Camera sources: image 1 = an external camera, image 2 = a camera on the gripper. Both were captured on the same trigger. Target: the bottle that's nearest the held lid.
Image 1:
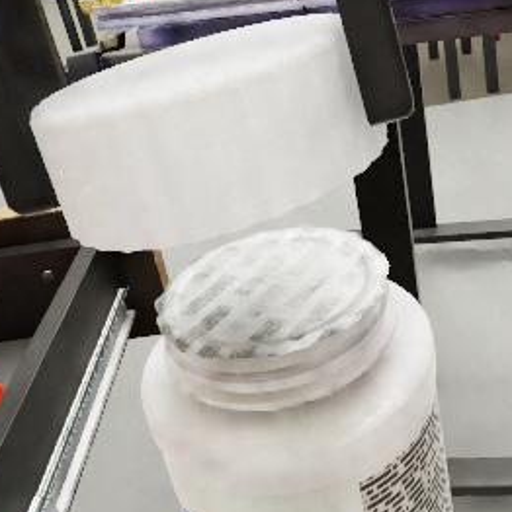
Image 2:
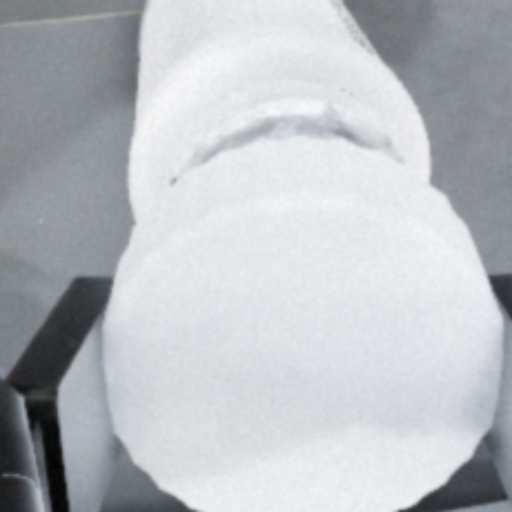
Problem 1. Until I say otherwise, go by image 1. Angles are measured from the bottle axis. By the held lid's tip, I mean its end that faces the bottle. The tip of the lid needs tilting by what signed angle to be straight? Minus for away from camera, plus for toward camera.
-7°

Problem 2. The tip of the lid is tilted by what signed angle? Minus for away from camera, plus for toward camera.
+7°

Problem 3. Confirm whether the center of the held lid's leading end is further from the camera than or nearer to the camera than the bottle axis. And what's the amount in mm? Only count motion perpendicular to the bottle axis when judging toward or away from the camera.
1 mm nearer

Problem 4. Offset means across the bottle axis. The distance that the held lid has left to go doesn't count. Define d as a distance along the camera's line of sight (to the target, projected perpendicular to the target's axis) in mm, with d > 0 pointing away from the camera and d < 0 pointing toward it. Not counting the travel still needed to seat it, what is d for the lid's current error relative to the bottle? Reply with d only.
-1

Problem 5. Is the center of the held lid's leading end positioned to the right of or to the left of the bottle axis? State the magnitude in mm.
2 mm left

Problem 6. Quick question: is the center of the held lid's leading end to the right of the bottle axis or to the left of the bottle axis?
left

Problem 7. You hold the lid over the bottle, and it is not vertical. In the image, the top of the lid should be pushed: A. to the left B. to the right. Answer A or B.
B

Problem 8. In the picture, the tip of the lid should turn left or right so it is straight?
left
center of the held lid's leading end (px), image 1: (231, 174)
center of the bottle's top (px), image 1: (270, 280)
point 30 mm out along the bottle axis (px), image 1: (234, 122)
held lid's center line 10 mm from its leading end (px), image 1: (212, 116)
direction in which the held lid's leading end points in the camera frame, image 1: [0.25, 0.92, 0.31]
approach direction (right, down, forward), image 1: [0.15, 0.90, 0.42]
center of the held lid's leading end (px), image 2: (299, 311)
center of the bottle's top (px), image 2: (293, 222)
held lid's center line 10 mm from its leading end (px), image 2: (302, 348)
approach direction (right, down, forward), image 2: [-0.11, -0.34, 0.93]
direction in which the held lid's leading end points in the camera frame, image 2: [0.00, -0.25, 0.97]
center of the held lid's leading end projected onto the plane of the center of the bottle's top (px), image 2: (281, 233)
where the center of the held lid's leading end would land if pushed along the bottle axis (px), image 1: (259, 288)

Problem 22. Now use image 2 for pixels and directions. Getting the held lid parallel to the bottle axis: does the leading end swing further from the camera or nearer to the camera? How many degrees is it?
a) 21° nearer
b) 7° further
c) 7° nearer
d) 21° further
c
